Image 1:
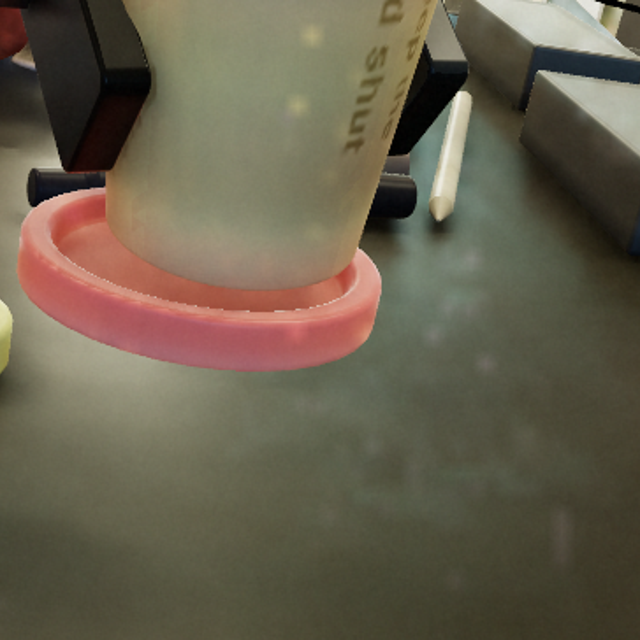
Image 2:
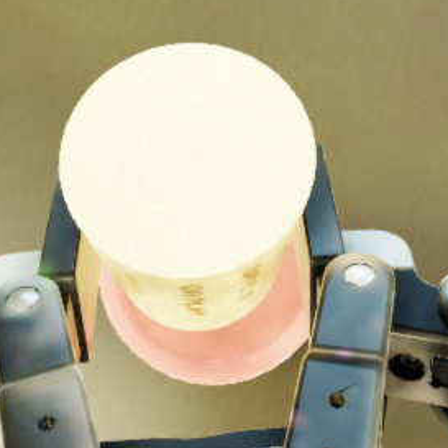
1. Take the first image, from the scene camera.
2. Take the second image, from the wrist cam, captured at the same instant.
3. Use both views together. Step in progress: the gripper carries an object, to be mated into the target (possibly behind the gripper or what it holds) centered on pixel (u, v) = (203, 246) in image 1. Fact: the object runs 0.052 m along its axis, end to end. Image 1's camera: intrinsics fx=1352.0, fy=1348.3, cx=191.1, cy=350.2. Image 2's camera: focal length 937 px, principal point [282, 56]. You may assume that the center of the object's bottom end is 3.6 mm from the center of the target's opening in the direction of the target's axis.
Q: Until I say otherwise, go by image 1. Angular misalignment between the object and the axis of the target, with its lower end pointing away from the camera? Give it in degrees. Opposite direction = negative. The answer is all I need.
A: +8
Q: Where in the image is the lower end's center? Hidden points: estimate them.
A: [231, 227]
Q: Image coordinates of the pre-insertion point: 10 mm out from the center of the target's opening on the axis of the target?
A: [214, 182]
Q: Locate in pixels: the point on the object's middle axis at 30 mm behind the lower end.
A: [263, 33]
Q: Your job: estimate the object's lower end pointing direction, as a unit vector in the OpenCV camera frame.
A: [-0.13, 0.83, 0.54]
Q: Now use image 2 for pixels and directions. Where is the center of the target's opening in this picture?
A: [214, 258]
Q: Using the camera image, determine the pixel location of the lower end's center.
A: [198, 248]
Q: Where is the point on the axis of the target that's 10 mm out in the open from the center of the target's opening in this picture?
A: [210, 249]
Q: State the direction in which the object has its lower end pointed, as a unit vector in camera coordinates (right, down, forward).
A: [-0.04, 0.51, 0.86]
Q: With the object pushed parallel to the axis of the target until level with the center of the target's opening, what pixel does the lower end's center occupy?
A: [200, 251]
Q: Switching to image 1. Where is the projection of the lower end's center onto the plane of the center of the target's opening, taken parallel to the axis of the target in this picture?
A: [227, 250]
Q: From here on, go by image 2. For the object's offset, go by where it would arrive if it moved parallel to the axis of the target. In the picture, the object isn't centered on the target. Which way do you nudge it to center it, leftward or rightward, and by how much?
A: Rightward, 3.3 mm
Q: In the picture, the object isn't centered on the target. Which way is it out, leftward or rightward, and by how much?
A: Leftward, 3.3 mm
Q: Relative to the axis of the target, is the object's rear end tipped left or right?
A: Right
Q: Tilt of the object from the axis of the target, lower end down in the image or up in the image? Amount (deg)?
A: Down, 7°
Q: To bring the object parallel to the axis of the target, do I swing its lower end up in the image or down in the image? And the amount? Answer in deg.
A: Up, 7°
